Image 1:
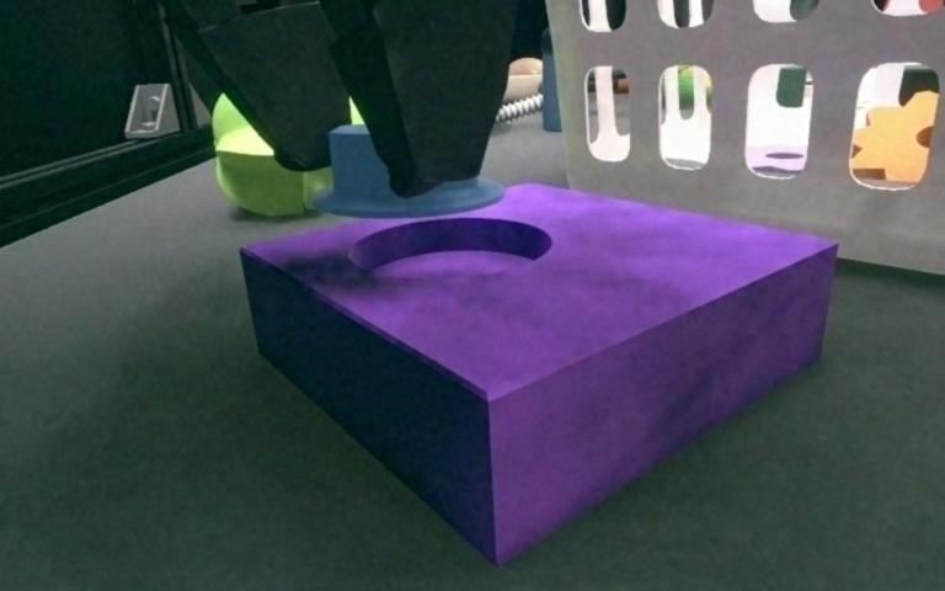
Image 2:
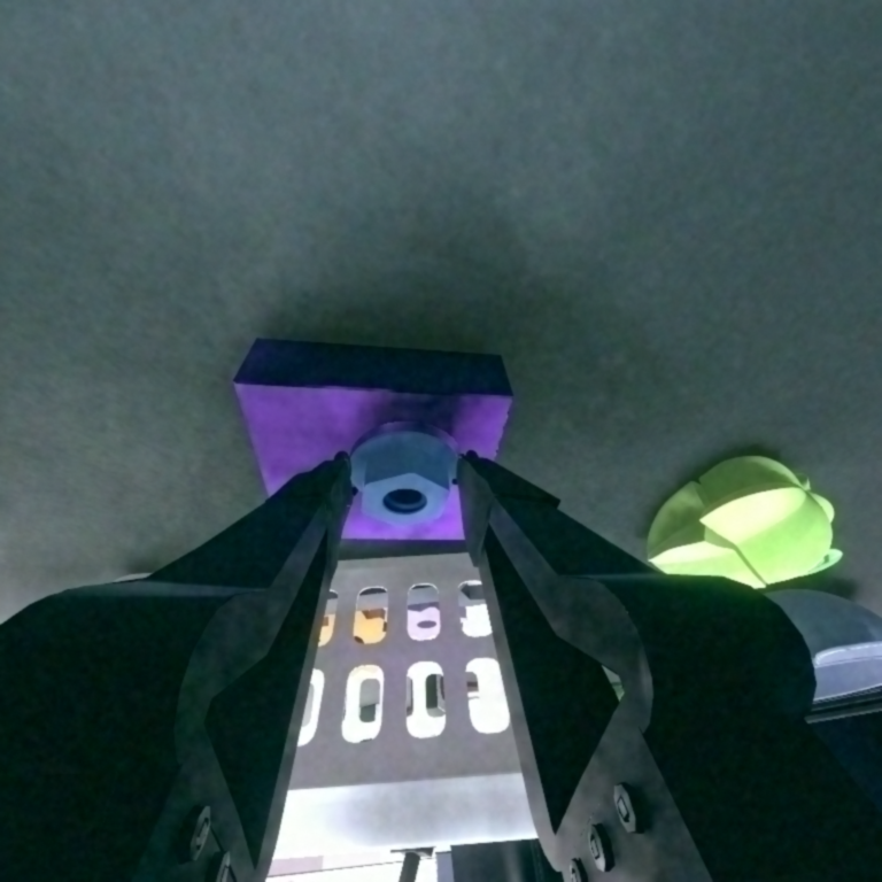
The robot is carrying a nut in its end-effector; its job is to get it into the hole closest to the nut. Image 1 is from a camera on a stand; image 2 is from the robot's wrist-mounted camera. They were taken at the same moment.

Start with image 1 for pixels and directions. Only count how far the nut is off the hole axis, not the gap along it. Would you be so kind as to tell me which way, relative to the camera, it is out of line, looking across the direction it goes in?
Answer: Toward the camera
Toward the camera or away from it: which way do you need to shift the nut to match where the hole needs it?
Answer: Away
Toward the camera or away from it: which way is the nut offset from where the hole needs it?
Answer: Toward
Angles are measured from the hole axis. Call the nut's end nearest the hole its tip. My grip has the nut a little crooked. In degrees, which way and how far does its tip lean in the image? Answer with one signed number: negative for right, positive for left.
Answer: 2°
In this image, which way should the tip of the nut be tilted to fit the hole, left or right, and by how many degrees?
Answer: Right, 2 degrees
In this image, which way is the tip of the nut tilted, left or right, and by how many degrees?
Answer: Left, 2 degrees
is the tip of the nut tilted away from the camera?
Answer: no
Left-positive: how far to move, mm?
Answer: -6.9 mm
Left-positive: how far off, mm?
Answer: 6.9 mm
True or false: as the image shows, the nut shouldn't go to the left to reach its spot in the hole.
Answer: True
